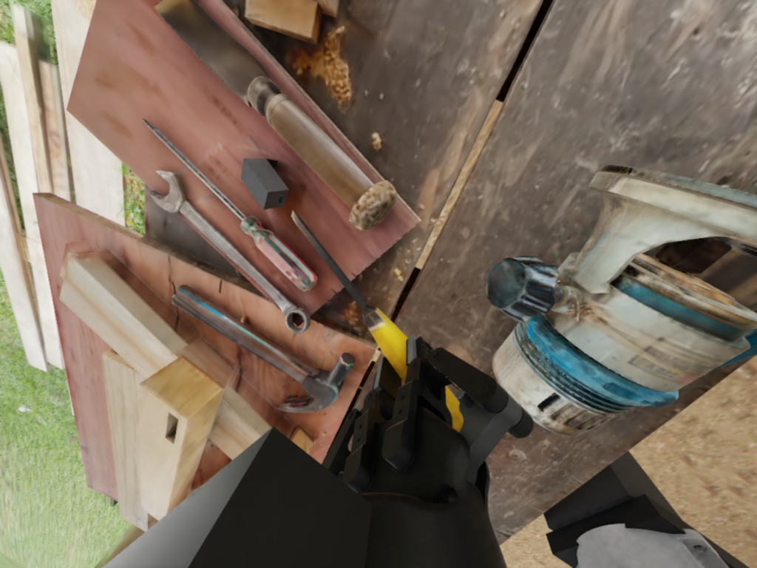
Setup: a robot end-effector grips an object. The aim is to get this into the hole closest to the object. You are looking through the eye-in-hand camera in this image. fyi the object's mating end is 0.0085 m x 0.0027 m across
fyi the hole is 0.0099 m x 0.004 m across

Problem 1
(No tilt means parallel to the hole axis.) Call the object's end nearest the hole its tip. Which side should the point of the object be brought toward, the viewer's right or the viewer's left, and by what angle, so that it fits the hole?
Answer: The viewer's right, 2°
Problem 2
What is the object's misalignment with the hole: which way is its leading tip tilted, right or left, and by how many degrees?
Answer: Left, 2 degrees
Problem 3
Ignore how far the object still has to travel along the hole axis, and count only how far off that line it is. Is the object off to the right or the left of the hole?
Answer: It's off to the right.
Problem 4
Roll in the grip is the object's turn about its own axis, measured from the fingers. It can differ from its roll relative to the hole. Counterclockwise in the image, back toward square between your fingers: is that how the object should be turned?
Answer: No
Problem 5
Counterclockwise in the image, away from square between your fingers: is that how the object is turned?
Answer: Yes
